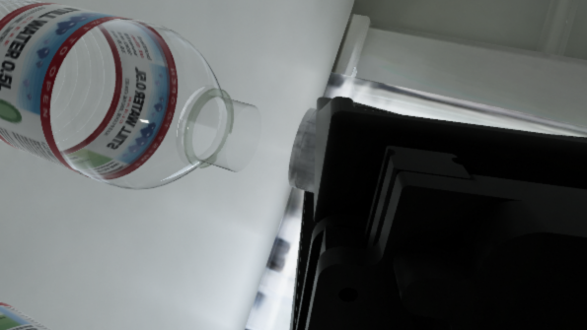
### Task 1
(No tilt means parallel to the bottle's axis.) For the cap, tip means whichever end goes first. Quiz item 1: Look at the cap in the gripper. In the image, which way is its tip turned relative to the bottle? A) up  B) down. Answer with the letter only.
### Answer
B
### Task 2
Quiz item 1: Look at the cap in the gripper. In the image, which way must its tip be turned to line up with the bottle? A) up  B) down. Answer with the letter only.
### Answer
A
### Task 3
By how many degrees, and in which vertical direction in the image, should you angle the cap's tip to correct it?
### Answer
2° up
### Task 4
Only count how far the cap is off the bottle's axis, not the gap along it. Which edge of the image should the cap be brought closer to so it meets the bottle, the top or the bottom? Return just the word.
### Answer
bottom
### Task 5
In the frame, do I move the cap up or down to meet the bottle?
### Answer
down
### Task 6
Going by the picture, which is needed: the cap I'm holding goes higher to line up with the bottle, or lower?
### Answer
lower
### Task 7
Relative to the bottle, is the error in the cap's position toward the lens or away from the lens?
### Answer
Away from the lens
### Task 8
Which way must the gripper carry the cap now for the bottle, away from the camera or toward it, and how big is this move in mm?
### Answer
Toward the camera, 5.8 mm.
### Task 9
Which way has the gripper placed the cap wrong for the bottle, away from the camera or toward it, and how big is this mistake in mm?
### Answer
Away from the camera, 5.8 mm.
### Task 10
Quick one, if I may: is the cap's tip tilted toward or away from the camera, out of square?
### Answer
Toward
